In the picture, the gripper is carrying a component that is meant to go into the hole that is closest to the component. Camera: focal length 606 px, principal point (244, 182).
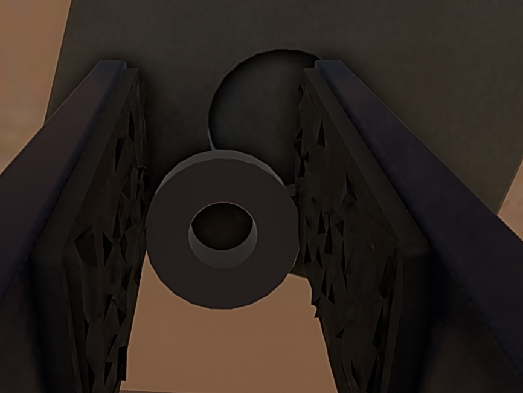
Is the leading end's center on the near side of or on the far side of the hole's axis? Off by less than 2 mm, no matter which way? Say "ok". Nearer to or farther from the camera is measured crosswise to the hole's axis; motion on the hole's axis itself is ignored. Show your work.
Leading end at (222, 219), hole at (282, 125)
Gap along the axis ≈ 3.7 mm
Pushed straight in, it lands at (221, 211)
Its miss has a component of 70.8 px to the far side
Scale that way ≈ 5.86 px/mm
Offset = 70.8 / 5.86 = 12.1 mm
So: far side

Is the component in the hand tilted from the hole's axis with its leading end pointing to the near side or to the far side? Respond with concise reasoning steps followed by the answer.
If it were straight, the component would be seen about 21° from end-on
It's seen about 15° from end-on
Its back end leans 21 - 15 = 6° to the near side, so its leading end points to the far side
So: far side

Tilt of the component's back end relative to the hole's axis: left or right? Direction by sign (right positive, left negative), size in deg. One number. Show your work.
Leading end at (222, 219)
10 mm back along its center line: (223, 236)
If it were straight, that would be at (223, 243)
The difference has a component of 1.7 px right
At about 6.87 px/mm, that's 1.7 / 6.87 = 0.2 mm
Its back end leans asin(0.2 / 10) = 1° that way, so its leading end points left
So: 1

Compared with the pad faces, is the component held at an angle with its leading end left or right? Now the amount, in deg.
0°
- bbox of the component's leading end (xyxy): [150, 149, 292, 286]
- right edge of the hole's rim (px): (356, 109)
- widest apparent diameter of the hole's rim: 152 px
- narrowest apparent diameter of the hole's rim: 146 px
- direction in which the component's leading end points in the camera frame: [-0.05, -0.19, 0.98]
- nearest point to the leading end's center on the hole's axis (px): (285, 130)
